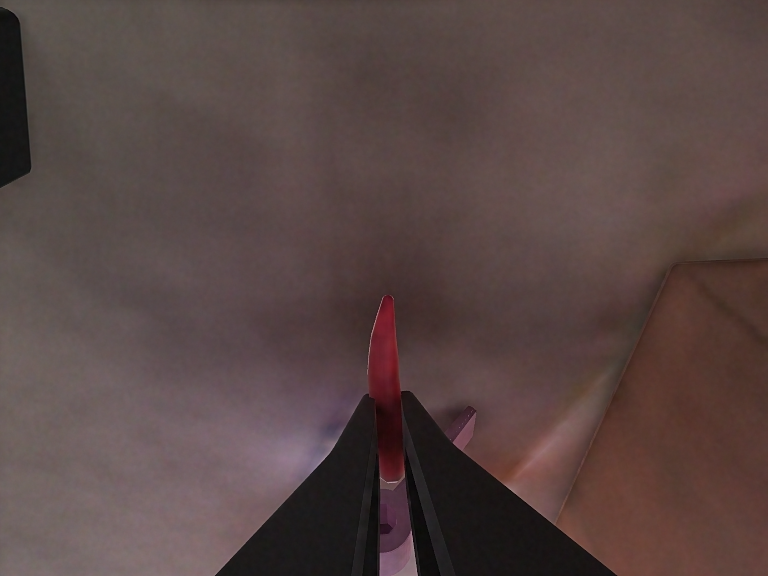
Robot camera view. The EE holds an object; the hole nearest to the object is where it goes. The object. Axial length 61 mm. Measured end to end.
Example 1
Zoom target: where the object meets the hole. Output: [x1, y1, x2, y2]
[270, 306, 540, 576]
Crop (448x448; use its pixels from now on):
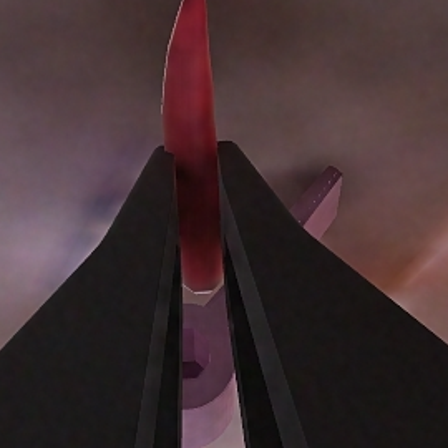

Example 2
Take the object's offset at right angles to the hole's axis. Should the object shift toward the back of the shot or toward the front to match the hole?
Toward the back

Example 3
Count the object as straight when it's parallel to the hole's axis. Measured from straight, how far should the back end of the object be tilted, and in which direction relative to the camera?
12°, toward the camera

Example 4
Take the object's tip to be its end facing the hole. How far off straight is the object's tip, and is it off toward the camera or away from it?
12°, toward the camera
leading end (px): (202,285)
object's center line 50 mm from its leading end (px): (187,46)
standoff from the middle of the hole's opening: 31.1 mm
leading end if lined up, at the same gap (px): (179,271)
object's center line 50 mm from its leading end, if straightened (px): (195,88)
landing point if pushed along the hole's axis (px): (205,367)
